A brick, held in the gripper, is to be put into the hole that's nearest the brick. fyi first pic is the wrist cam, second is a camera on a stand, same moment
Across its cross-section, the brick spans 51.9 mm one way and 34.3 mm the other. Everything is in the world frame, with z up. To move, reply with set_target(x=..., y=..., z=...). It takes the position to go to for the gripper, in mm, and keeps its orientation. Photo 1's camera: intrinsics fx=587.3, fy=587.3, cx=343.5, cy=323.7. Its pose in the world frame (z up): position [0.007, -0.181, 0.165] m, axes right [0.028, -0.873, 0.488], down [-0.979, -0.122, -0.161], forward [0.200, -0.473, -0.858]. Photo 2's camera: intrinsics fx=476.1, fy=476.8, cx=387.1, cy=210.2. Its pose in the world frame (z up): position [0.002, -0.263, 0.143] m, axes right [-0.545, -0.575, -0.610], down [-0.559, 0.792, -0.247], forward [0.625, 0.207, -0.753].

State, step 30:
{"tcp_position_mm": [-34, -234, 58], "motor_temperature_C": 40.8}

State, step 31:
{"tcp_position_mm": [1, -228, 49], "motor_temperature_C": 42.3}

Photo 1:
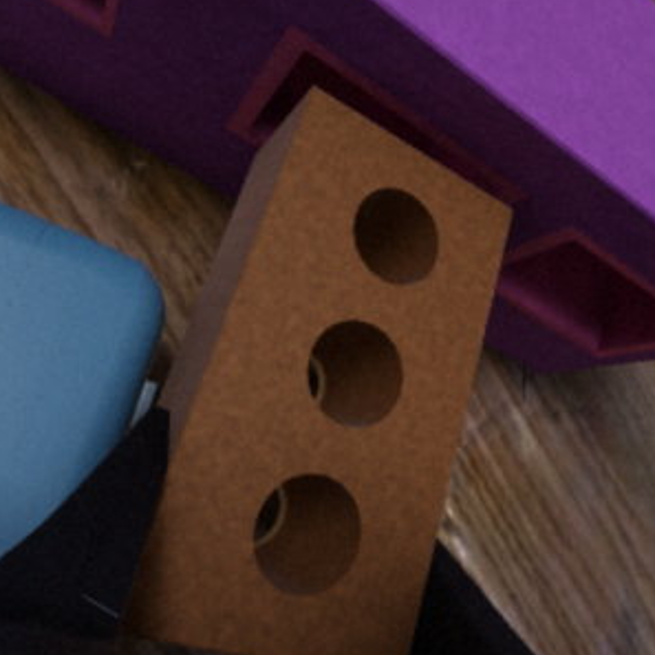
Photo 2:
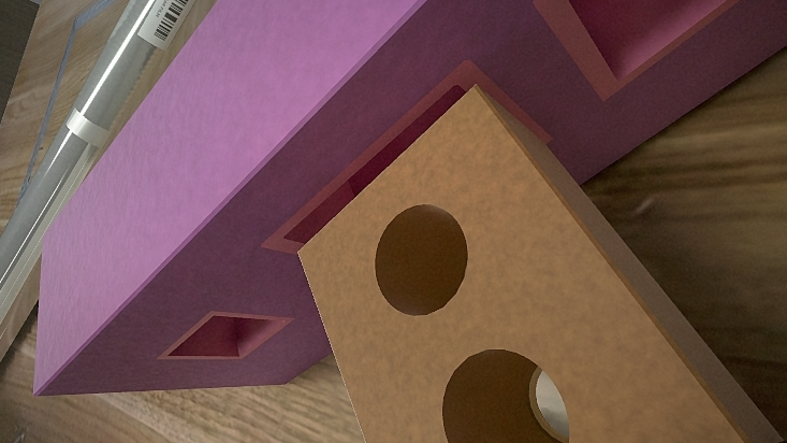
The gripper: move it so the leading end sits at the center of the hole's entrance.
set_target(x=7, y=-226, z=47)
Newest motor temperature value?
42.3 C
